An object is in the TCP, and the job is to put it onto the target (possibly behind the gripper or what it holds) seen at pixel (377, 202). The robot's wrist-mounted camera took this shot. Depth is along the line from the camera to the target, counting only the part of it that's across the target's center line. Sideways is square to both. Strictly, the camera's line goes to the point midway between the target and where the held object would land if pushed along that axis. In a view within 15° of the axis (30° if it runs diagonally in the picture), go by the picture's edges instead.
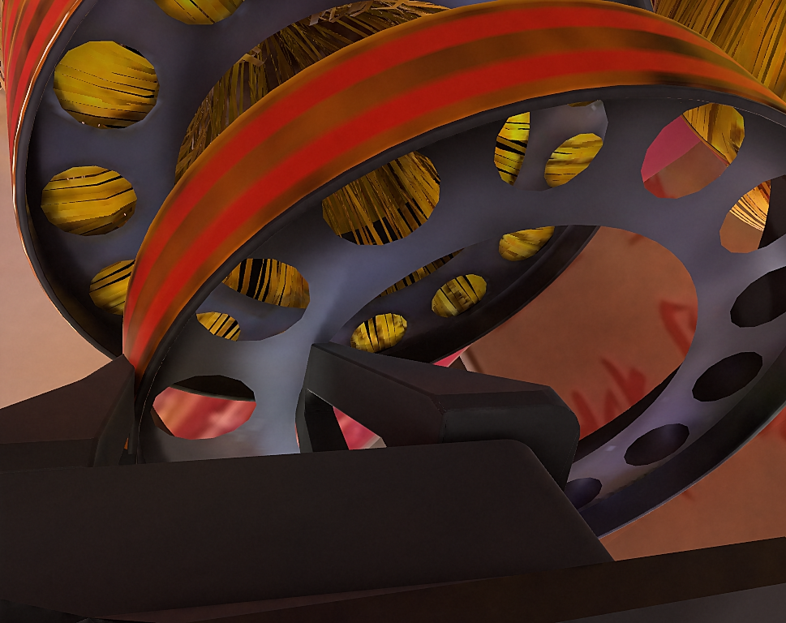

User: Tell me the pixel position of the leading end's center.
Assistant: (472, 323)

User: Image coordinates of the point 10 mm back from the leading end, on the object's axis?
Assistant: (485, 352)

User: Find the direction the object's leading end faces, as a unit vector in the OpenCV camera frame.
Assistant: [-0.27, -0.70, 0.67]

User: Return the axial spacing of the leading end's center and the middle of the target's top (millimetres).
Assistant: 33 mm

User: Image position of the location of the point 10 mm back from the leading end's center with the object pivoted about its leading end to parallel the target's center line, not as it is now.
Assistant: (489, 353)

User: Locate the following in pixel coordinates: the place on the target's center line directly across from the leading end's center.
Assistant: (425, 291)

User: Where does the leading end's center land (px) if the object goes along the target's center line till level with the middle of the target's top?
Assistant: (423, 238)

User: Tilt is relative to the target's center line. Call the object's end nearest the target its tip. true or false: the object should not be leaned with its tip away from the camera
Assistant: true

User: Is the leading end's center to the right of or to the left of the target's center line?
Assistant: Right

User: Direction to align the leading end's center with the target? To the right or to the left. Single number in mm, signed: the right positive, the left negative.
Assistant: -6

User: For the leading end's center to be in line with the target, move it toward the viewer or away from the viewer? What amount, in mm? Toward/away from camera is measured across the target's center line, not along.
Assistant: Toward, 21 mm

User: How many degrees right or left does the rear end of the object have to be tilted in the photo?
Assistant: 4° right.

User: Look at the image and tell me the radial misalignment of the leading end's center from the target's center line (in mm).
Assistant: 22 mm
